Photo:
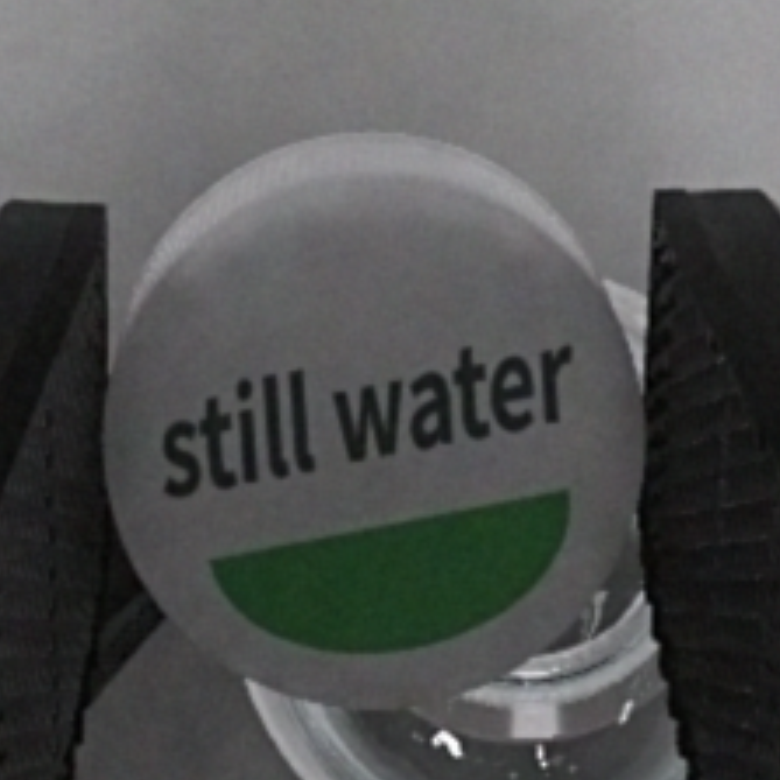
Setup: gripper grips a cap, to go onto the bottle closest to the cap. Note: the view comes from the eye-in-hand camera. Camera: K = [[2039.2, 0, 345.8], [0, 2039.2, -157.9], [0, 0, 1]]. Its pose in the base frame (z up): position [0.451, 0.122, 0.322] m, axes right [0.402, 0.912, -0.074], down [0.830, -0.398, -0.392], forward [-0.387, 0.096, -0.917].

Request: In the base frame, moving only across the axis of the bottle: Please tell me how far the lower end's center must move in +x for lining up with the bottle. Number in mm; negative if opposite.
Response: 7.8
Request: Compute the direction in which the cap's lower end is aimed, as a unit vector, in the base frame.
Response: [-0.43, 0.10, -0.90]
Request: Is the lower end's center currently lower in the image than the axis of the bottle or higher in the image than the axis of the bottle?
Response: Higher
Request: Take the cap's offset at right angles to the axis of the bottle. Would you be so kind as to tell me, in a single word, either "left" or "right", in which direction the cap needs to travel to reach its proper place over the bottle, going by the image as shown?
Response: right
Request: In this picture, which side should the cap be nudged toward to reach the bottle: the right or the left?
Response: It should be nudged toward the right.
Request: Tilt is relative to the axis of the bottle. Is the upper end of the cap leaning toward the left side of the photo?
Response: No
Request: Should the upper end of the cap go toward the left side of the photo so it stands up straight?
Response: Yes
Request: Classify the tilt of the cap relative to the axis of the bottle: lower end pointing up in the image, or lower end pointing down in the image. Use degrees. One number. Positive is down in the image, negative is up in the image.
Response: -26
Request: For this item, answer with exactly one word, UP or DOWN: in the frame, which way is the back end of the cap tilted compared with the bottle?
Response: DOWN
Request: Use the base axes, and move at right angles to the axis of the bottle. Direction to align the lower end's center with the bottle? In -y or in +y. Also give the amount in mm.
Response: +y, 6.3 mm
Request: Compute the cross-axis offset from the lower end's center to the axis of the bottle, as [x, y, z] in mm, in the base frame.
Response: [7.8, 6.3, 0.0]
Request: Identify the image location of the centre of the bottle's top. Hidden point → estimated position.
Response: (516, 483)
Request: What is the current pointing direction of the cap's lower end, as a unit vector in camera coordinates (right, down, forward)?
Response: [-0.02, -0.04, 1.00]
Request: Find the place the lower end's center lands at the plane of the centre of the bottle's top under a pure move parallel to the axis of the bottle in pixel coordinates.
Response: (383, 415)
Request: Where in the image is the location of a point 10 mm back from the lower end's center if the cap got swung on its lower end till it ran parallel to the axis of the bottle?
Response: (358, 357)
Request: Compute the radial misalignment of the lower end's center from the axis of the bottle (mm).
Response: 10.0 mm
